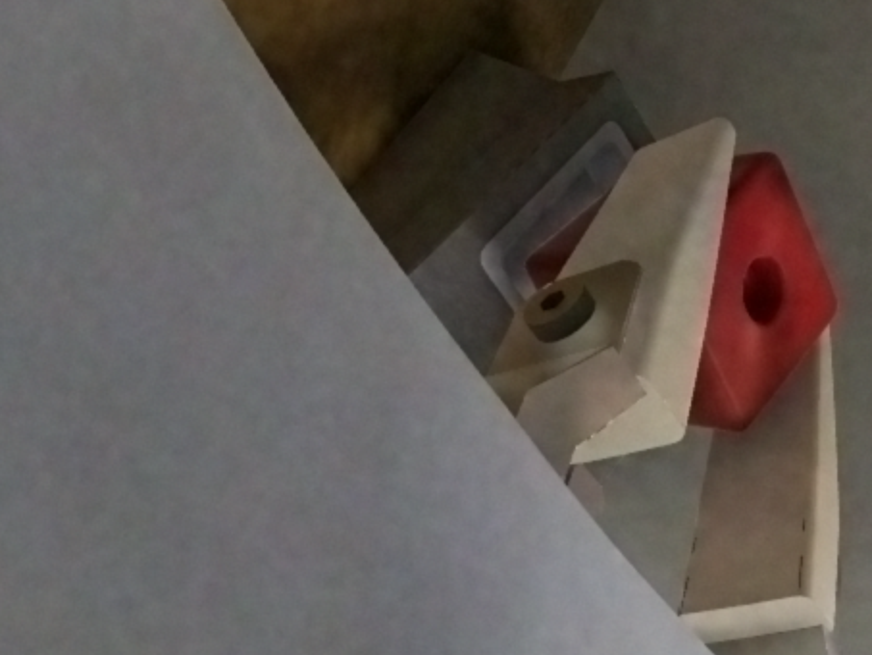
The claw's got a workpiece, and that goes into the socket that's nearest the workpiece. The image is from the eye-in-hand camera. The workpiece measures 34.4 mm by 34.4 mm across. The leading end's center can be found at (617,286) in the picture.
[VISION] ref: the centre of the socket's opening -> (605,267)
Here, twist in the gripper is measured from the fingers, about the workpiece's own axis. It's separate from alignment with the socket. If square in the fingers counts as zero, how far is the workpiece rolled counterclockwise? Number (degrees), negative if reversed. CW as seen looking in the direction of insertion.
-8

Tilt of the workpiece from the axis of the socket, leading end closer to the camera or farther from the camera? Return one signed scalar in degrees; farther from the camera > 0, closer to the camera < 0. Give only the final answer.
0

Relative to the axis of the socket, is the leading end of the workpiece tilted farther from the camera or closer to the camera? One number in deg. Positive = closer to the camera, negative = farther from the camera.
0

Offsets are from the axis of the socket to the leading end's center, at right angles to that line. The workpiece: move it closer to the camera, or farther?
Farther

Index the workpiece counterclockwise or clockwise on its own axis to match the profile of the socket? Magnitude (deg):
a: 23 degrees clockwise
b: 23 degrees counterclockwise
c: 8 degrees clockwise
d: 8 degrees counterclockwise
d

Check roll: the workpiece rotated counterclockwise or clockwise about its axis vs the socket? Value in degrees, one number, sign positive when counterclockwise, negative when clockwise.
-8

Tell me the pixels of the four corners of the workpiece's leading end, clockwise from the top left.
(515,261), (635,162), (702,305), (598,413)

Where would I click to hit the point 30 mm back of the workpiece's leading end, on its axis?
(744,289)

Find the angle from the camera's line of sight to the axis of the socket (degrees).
42 degrees

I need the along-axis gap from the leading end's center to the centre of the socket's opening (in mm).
14.3 mm

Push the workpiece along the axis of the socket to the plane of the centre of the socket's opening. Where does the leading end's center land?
(568,284)

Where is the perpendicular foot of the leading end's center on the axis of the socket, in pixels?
(654,268)
